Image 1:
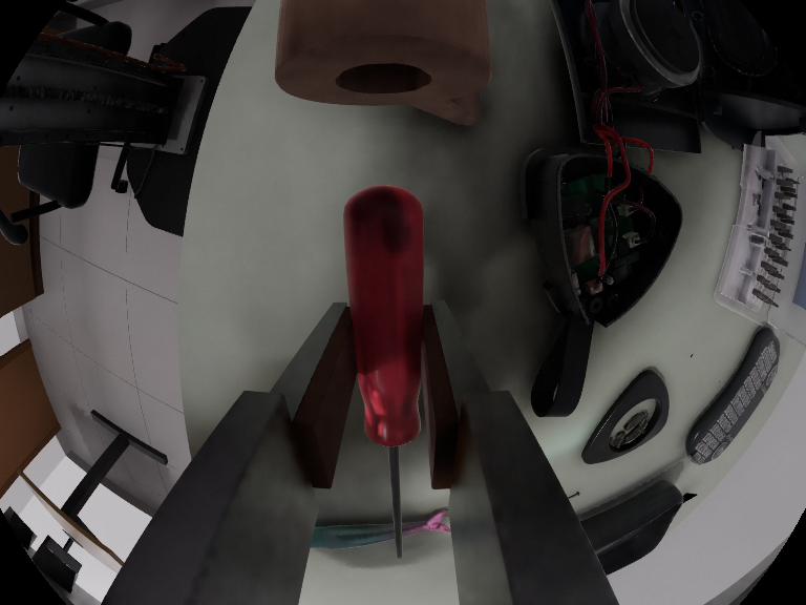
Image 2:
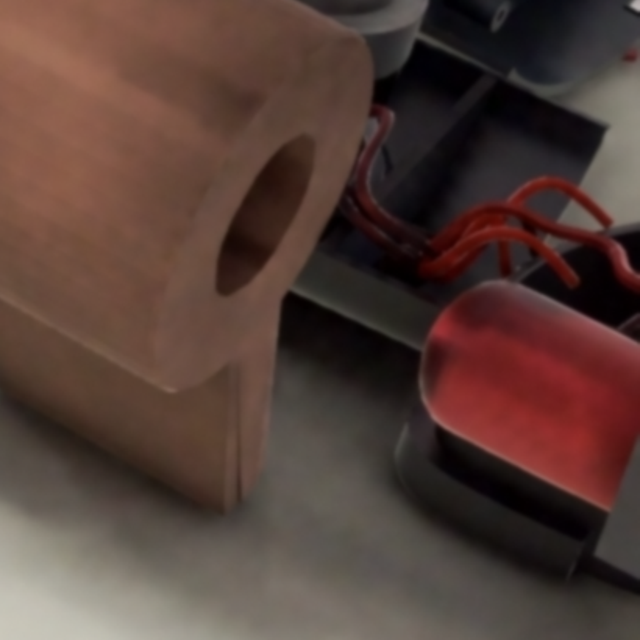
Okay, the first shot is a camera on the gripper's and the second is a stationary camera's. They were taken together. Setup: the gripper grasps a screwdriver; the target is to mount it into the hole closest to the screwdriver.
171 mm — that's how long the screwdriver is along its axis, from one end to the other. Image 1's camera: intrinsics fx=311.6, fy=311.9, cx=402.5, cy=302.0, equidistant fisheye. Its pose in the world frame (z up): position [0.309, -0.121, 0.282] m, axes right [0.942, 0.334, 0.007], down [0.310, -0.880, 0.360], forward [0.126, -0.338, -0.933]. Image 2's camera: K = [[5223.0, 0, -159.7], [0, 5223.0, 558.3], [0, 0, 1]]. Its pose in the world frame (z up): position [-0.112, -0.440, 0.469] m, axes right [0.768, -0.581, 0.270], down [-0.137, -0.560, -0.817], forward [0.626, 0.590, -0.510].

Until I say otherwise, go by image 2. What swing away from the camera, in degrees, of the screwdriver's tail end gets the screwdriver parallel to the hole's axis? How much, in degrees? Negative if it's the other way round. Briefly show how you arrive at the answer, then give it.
If it were straight, the screwdriver would be seen about 75° from end-on
It's seen about 75° from end-on
Its tail end leans 75 - 75 = 0°
Answer: 0
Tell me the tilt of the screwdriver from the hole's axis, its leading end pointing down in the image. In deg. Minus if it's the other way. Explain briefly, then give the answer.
Leading end at (435, 330)
20 mm back along its center line: (591, 413)
If it were straight, that would be at (590, 415)
The difference has a component of 2.1 px up in the image
At about 9.17 px/mm, that's 2.1 / 9.17 = 0.2 mm
Its tail end leans asin(0.2 / 20) = 1° that way, so its leading end points down in the image
Answer: +1
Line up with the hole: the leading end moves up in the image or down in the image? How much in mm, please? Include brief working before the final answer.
Leading end at (435, 330), hole at (265, 215)
Gap along the axis ≈ 23.7 mm
Pushed straight in, it lands at (257, 233)
Its miss has a component of 19.7 px down in the image
Scale that way ≈ 8.94 px/mm
Offset = 19.7 / 8.94 = 2.2 mm
Answer: Up, 2.2 mm
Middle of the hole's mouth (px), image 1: (383, 80)
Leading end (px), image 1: (382, 185)
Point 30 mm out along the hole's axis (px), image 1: (384, 214)
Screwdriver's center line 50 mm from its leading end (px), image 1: (389, 380)
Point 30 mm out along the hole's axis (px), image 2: (493, 339)
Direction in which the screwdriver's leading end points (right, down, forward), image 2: [-0.81, -0.47, 0.34]
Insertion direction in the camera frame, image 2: [-0.81, -0.48, 0.34]
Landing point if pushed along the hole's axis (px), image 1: (381, 83)
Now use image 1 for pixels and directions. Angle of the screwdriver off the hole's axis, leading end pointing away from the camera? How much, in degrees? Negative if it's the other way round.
+1
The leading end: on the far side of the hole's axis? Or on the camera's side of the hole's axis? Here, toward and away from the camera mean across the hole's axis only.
Far side
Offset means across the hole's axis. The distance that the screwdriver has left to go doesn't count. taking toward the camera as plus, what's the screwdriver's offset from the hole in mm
-2.2 mm
